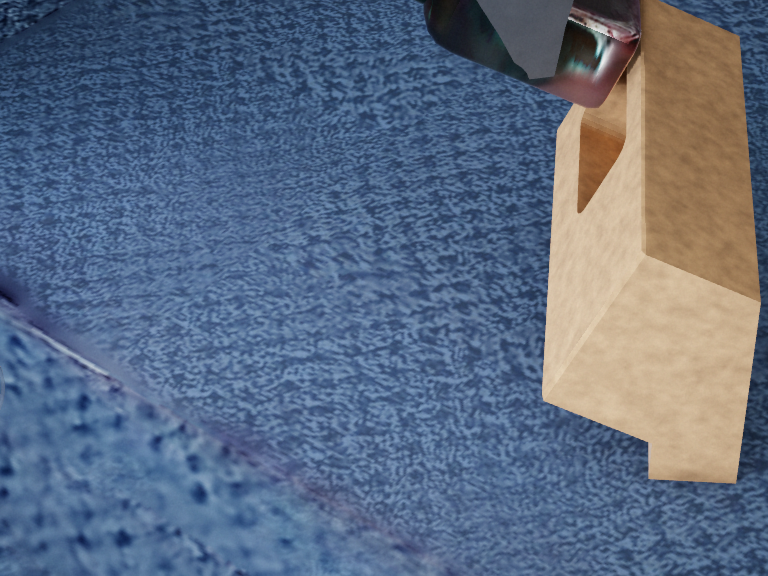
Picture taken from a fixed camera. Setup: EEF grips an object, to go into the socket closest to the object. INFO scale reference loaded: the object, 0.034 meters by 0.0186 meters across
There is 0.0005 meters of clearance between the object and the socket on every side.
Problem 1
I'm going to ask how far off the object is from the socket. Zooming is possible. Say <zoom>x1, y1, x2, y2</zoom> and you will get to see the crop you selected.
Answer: <zoom>388, 0, 768, 380</zoom>
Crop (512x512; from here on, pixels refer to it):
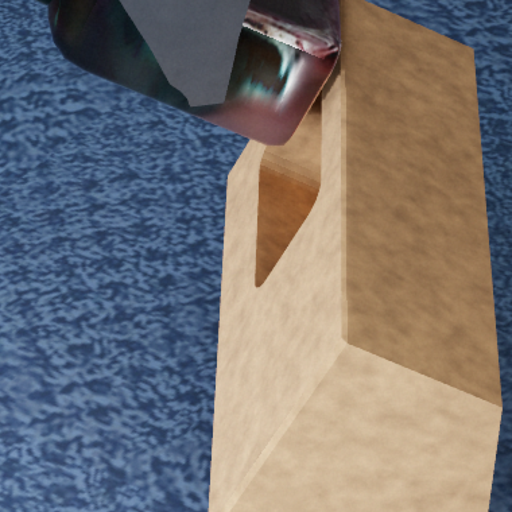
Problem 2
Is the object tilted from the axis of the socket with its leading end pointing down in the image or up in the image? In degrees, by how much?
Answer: up, 0.9°
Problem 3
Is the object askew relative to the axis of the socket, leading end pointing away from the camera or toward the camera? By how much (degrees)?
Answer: away, 0.7°
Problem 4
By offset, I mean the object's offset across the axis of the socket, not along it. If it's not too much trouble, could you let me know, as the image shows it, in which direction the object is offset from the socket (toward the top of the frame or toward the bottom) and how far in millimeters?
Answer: Toward the top of the frame, 17.4 mm
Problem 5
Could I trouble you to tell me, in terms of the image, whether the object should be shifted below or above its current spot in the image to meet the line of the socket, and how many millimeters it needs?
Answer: Below, 17.4 mm
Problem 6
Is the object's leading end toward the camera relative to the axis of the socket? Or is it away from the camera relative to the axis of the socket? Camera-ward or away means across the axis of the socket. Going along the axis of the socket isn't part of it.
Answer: away
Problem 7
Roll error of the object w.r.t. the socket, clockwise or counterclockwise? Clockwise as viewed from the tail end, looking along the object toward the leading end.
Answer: counterclockwise
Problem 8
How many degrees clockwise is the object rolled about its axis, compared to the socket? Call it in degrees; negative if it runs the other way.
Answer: -2.0
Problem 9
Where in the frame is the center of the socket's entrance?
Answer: (288, 174)
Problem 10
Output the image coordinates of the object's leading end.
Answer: (310, 50)
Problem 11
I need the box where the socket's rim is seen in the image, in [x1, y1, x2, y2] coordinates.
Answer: [254, 55, 322, 298]
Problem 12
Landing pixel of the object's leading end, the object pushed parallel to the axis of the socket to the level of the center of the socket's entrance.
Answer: (318, 53)
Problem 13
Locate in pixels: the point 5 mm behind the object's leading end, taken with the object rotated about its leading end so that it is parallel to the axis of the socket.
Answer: (279, 36)
